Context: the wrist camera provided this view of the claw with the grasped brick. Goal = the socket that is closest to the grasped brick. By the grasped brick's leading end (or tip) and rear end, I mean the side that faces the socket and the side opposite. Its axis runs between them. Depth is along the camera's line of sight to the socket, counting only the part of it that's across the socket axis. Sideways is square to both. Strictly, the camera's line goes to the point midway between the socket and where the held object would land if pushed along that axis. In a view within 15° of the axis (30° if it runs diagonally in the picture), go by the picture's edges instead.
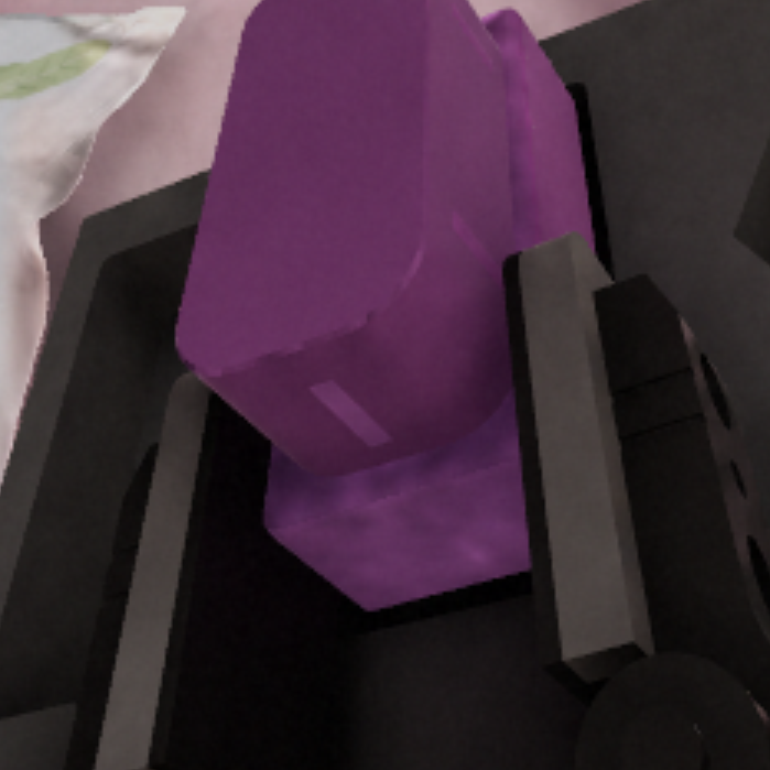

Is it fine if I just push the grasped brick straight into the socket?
No. Shift the grasped brick 1.6 mm farther from the camera. Then slide it straight in.
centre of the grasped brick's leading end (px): (482,315)
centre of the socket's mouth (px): (480,315)
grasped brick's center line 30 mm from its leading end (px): (351,155)
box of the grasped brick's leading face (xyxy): [358, 95, 636, 615]
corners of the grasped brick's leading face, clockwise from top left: (383,169), (574,95), (636,542), (358,615)
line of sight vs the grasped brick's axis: 44 degrees
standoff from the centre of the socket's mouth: 1.5 mm
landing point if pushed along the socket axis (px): (488,322)
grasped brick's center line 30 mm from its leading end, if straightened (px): (354,159)
